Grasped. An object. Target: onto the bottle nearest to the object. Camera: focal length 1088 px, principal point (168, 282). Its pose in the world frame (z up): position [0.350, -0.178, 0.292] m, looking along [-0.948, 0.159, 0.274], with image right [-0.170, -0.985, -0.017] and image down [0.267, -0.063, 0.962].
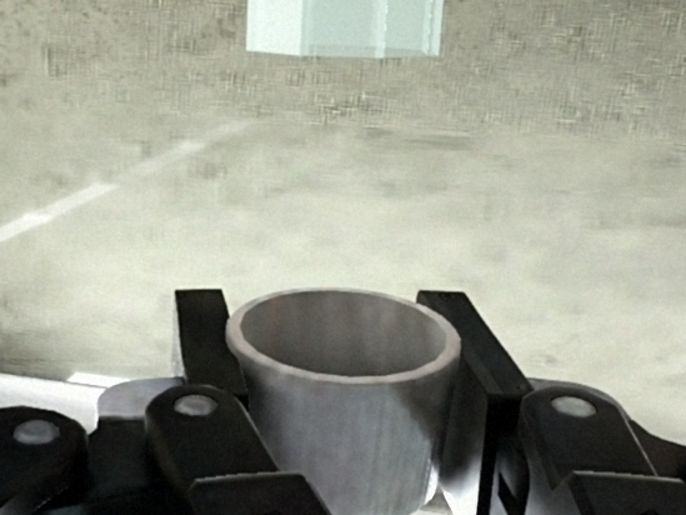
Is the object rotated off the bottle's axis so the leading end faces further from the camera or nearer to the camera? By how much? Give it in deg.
Nearer, 7°

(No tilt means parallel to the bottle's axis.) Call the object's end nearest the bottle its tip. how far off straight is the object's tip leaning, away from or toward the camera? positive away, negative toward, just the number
-7°

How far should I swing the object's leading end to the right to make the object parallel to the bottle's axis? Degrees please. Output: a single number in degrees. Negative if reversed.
-1

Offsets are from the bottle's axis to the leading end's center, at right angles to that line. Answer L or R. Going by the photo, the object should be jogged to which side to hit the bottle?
L

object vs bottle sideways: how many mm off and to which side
2.6 mm, right

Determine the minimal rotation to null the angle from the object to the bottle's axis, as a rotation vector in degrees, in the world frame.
[2, 7, 0]

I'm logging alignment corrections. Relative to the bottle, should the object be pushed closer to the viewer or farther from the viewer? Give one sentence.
It should be pushed farther from the viewer.

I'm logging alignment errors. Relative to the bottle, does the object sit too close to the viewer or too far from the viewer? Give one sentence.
It sits too close to the viewer.

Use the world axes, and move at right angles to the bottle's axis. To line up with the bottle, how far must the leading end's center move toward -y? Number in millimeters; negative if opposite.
-2.7

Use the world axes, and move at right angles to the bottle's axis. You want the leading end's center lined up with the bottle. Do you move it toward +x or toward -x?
-x

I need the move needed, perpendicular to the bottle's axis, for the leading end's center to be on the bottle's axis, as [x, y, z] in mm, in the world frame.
[-7.8, 2.7, 0.0]

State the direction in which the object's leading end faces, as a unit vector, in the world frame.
[0.12, -0.03, -0.99]
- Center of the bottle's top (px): (340, 50)
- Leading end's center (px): (342, 328)
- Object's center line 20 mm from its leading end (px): (330, 453)
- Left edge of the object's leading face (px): (226, 318)
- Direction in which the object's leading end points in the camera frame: [0.02, -0.92, -0.39]
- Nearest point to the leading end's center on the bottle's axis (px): (325, 310)
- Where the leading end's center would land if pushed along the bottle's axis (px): (360, 54)
